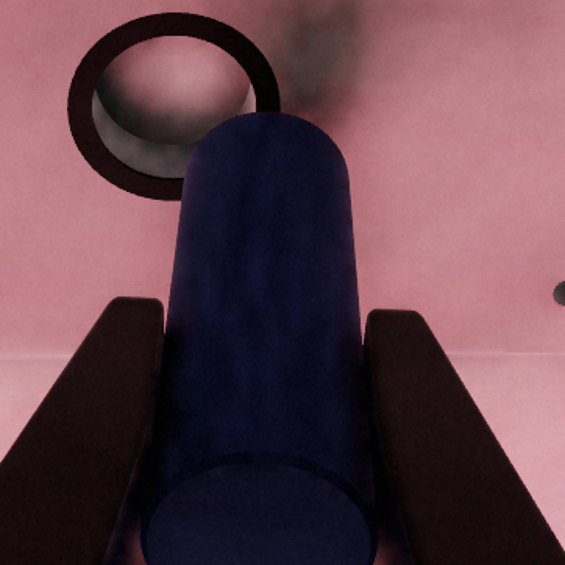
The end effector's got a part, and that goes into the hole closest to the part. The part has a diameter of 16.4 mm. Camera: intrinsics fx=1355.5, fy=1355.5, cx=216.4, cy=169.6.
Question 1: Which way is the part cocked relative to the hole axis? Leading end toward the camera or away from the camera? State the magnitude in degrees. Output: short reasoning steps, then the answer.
Leading end at [266, 181]
30 mm back along its center line: [262, 372]
If it were straight, that would be at [295, 372]
The difference has a component of 2.8 px toward the camera
At about 9.72 px/mm, that's 2.8 / 9.72 = 0.3 mm
Its tail end leans asin(0.3 / 30) = 1° that way, so its leading end points away from the camera
Final answer: away, 1 degree
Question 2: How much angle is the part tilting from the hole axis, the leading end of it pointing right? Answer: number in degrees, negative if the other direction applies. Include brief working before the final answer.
Leading end at [266, 181]
30 mm back along its center line: [262, 372]
If it were straight, that would be at [295, 372]
The difference has a component of 32.8 px left
At about 12.4 px/mm, that's 32.8 / 12.4 = 2.6 mm
Its tail end leans asin(2.6 / 30) = 5° that way, so its leading end points right
Final answer: 5
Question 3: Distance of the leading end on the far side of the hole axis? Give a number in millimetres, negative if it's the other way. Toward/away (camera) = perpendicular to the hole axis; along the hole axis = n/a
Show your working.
Leading end at [266, 181], hole at [174, 110]
Gap along the axis ≈ 9.5 mm
Pushed straight in, it lands at [259, 135]
Its miss has a component of 33.4 px away from the camera
Scale that way ≈ 8.37 px/mm
Offset = 33.4 / 8.37 = 4.0 mm
Final answer: 4.0
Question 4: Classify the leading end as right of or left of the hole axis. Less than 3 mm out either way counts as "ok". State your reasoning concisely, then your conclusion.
Leading end at [266, 181], hole at [174, 110]
Gap along the axis ≈ 9.5 mm
Pushed straight in, it lands at [259, 135]
Its miss has a component of 82.4 px right
Scale that way ≈ 9.52 px/mm
Offset = 82.4 / 9.52 = 8.7 mm
Final answer: right
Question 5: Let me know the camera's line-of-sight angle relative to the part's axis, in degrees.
31 degrees
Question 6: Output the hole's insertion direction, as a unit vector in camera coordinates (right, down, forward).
[-0.05, -0.51, 0.86]
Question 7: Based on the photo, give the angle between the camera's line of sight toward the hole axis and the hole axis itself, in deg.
28 degrees
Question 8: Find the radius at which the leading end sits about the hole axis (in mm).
9.5 mm
